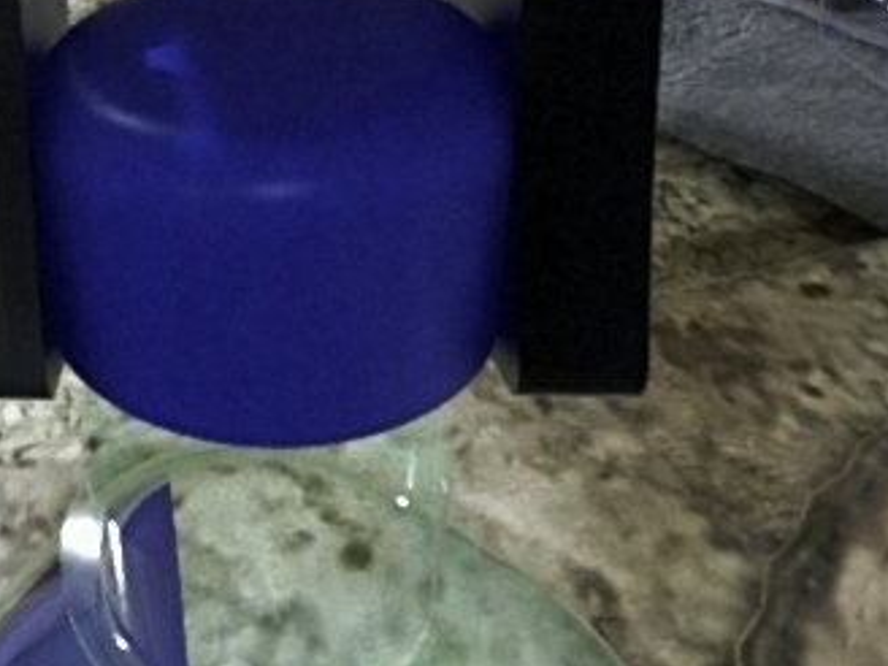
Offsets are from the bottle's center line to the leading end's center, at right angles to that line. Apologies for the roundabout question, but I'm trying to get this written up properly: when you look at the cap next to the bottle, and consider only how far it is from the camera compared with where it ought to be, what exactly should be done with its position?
Move it closer to the camera

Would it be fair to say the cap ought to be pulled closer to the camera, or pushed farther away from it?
pulled

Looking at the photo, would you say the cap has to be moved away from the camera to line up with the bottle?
No

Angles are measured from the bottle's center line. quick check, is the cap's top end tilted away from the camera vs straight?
yes

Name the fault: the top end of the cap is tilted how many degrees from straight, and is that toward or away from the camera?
6 degrees away from the camera
